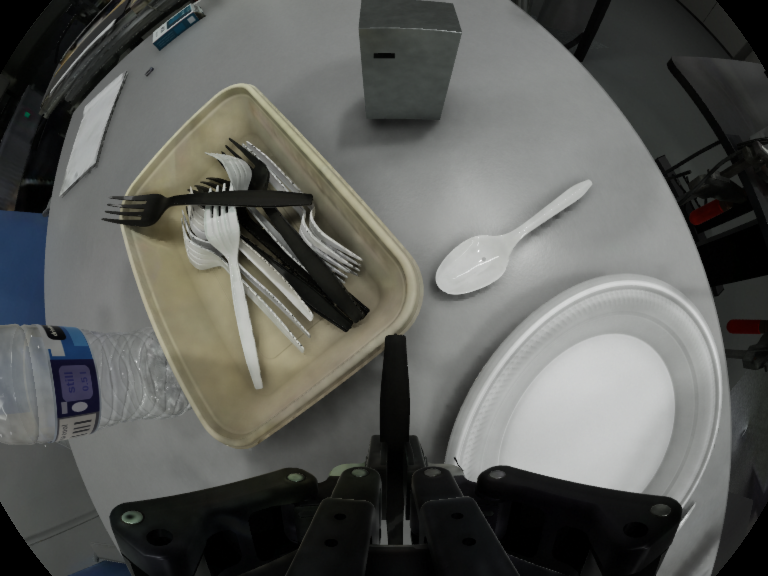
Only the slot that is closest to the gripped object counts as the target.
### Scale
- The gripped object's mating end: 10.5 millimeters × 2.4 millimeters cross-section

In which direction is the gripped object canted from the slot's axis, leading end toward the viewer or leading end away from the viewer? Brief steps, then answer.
If it were straight, the gripped object would be seen about 91° from end-on
It's seen about 94° from end-on
Its rear end leans 94 - 91 = 3° away from the viewer, so its leading end points toward the viewer
So: toward

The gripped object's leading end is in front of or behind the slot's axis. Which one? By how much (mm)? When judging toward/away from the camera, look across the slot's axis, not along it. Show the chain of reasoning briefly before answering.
Leading end at [395, 333], slot at [384, 55]
Gap along the axis ≈ 150.8 mm
Pushed straight in, it lands at [391, 52]
Its miss has a component of 3.6 px toward the viewer
Scale that way ≈ 1.26 px/mm
Offset = 3.6 / 1.26 = 2.9 mm
So: in front, 2.9 mm

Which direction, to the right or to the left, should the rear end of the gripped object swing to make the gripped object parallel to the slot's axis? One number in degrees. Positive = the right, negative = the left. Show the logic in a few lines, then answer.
Leading end at [395, 333]
50 mm back along its center line: [396, 453]
If it were straight, that would be at [395, 455]
The difference has a component of 1.9 px to the right
At about 2.49 px/mm, that's 1.9 / 2.49 = 0.8 mm
Its rear end leans asin(0.8 / 50) = 1° that way, so its leading end points to the left
So: -1

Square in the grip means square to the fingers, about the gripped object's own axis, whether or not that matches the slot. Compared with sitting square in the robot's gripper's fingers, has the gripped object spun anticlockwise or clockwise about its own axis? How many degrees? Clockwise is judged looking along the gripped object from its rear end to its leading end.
clockwise, 3°
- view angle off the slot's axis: 39°
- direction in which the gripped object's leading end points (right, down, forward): [-0.02, -1.00, 0.08]
